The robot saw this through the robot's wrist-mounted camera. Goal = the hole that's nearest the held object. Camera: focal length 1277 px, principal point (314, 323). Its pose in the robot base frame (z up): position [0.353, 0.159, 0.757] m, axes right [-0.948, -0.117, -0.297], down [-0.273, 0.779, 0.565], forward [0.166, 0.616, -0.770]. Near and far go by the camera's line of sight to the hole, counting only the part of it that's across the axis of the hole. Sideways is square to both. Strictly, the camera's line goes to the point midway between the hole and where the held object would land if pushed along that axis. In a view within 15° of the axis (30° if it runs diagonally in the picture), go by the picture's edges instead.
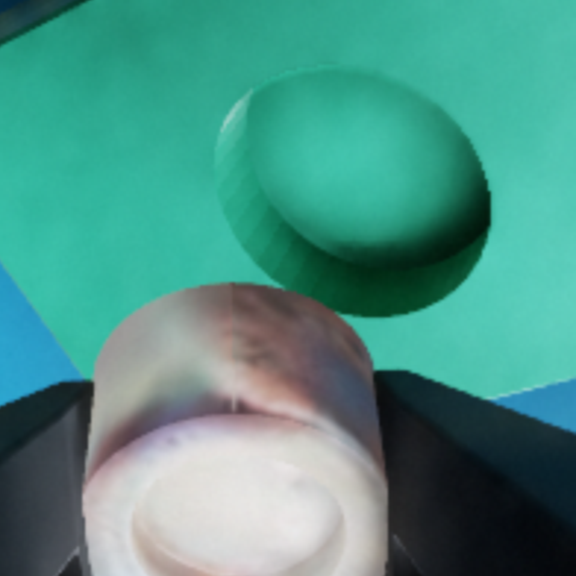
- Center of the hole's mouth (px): (347, 198)
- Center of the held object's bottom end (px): (235, 393)
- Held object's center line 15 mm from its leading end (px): (235, 538)
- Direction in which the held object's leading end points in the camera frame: [-0.05, -0.61, 0.79]
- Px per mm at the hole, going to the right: 10.5
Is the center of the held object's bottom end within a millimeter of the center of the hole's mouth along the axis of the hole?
No
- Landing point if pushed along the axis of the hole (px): (345, 200)
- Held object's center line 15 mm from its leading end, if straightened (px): (159, 526)
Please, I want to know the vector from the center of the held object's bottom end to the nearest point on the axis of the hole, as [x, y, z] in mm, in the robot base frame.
[-0.2, -0.3, 0.0]
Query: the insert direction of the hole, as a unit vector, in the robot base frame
[0.00, 0.00, -1.00]
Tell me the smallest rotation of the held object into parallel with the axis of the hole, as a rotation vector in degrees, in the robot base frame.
[-1, 20, 0]
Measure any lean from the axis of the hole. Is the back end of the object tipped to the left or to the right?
right
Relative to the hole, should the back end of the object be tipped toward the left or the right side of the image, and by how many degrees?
Toward the left side, 19.1 degrees
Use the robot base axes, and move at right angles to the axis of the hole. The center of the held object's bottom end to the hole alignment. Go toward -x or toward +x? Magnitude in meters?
-x, 0.0002 m
